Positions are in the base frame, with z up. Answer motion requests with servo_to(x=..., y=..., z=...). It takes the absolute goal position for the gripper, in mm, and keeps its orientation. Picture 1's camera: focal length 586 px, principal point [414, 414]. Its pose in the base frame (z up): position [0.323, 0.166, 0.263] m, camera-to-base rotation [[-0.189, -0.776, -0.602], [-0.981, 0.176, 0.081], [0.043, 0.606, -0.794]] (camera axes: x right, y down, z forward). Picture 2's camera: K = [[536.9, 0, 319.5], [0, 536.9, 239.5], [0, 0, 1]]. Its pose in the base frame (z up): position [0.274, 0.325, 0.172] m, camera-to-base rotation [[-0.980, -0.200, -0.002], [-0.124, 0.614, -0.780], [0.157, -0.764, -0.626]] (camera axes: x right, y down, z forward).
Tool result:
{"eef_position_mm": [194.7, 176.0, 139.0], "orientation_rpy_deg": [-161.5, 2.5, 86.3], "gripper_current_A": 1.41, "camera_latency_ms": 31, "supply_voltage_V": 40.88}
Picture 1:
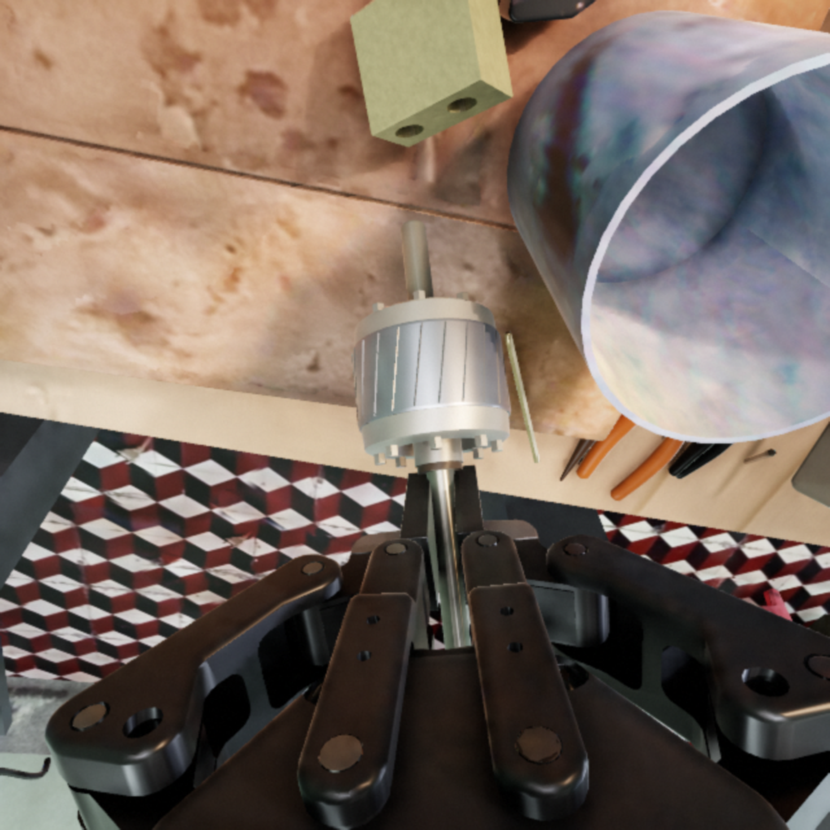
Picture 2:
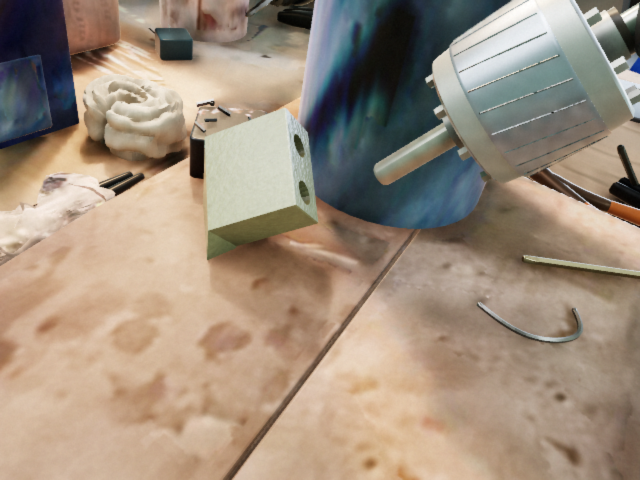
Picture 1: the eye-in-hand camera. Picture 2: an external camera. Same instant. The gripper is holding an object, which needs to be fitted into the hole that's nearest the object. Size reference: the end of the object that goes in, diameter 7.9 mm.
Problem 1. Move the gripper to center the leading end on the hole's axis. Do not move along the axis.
servo_to(x=194.6, y=171.8, z=138.8)
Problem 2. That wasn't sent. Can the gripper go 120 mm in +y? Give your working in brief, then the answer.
Now at [194.7, 176.0, 139.0]
Move by [0.0, 120.0, 0.0]
x: 194.7 + 0.0 = 194.7
y: 176.0 + 120.0 = 296.0
z: 139.0 + 0.0 = 139.0
Answer: servo_to(x=194.7, y=296.0, z=139.0)
